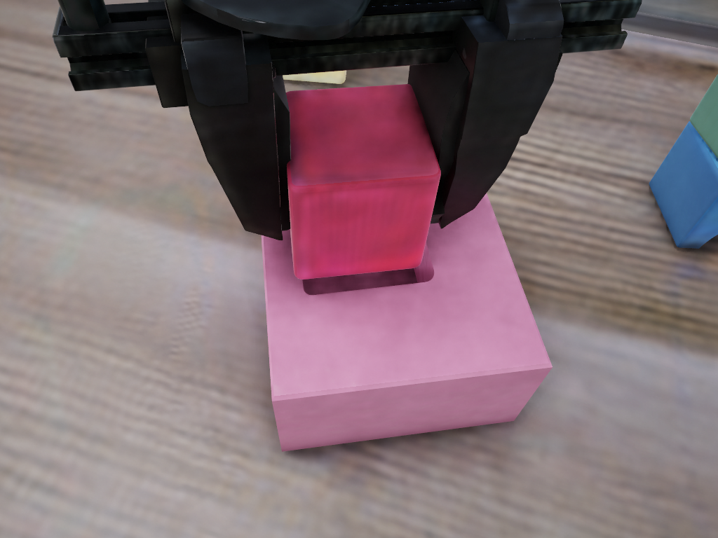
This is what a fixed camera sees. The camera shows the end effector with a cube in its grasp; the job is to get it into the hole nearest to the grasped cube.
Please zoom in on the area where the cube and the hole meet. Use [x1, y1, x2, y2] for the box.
[200, 40, 500, 340]
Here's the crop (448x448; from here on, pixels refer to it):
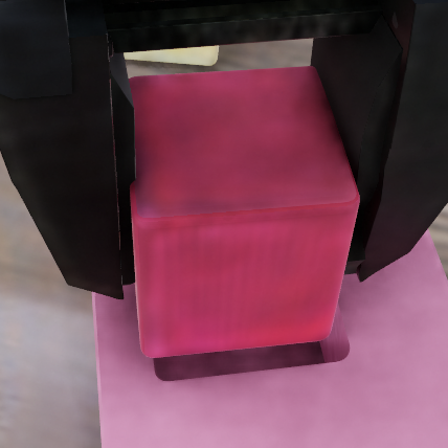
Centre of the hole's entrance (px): [240, 291]
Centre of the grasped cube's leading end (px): [226, 278]
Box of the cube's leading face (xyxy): [129, 207, 334, 362]
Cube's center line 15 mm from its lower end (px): [229, 212]
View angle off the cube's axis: 41.5°
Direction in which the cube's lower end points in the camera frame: [-0.04, 0.60, 0.80]
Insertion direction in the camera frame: [-0.05, 0.58, 0.81]
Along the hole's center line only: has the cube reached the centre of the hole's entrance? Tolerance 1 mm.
No
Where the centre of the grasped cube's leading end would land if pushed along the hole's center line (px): [225, 300]
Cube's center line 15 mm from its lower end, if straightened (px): [229, 213]
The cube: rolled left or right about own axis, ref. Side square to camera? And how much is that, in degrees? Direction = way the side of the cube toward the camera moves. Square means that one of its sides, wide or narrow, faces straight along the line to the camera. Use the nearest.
9.6° right
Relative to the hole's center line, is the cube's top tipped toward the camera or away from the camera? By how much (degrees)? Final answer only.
1.5° away
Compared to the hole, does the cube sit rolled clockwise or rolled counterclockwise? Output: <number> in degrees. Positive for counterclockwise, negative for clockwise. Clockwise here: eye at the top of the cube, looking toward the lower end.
-0.6
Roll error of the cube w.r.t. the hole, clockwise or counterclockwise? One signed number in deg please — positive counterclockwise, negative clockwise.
-0.6
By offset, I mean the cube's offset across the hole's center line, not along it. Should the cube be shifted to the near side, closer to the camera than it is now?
No
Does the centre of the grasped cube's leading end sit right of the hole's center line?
No
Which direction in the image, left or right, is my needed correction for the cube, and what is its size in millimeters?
Right, 2.6 mm
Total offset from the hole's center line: 3.3 mm
